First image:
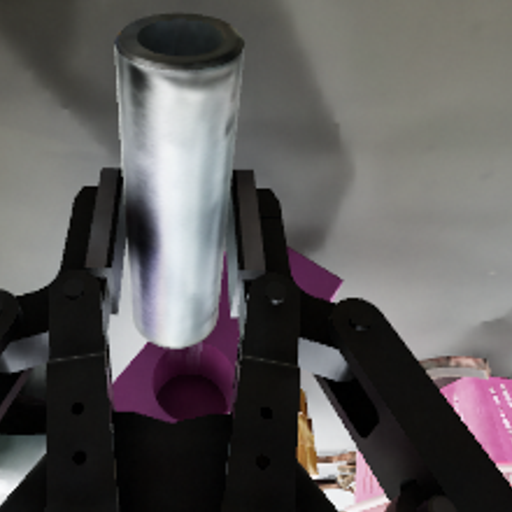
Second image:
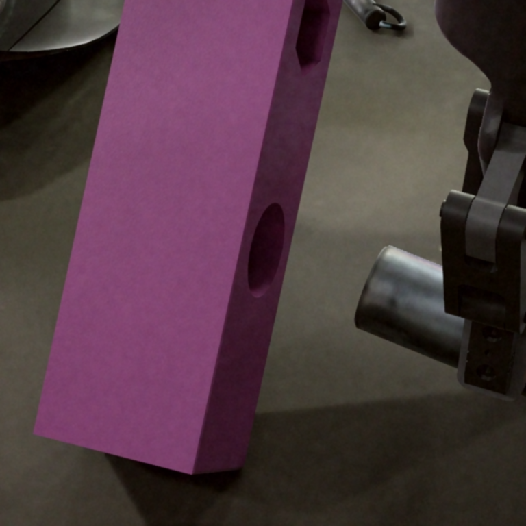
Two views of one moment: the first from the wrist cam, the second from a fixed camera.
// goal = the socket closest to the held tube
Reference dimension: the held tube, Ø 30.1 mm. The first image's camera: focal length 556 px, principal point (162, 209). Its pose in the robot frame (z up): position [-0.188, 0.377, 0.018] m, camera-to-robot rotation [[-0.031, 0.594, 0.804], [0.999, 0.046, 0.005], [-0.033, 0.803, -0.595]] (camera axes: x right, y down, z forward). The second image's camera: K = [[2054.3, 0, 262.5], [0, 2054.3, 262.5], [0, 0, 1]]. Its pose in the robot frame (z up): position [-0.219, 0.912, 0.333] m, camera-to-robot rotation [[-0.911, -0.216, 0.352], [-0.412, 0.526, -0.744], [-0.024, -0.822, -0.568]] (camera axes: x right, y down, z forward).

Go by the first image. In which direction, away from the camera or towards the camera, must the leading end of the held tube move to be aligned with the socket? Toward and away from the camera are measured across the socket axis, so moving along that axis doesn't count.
Towards
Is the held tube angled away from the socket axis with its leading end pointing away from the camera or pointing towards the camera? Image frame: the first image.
Towards
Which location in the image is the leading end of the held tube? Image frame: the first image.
(174, 313)
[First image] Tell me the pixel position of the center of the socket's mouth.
(194, 381)
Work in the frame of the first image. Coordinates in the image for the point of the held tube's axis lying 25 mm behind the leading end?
(175, 264)
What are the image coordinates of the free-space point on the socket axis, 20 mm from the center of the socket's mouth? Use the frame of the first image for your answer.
(196, 362)
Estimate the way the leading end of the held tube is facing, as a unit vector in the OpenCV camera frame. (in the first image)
[0.00, 0.75, 0.66]
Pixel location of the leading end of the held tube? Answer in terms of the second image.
(370, 285)
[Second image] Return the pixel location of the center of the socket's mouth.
(266, 250)
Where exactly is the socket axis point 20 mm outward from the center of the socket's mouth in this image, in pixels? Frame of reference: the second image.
(321, 261)
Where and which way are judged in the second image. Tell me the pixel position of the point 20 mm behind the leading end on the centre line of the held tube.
(425, 307)
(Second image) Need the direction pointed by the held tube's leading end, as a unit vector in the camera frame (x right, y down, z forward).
[-0.91, -0.37, 0.19]
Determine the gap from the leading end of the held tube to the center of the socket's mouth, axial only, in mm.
34
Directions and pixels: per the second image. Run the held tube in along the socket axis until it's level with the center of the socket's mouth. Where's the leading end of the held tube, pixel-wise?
(276, 265)
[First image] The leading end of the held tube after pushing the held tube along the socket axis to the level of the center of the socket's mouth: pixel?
(173, 351)
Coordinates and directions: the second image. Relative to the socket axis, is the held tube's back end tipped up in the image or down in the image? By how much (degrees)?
10 deg down
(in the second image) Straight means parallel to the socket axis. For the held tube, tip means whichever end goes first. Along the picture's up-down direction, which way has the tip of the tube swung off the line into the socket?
Upward
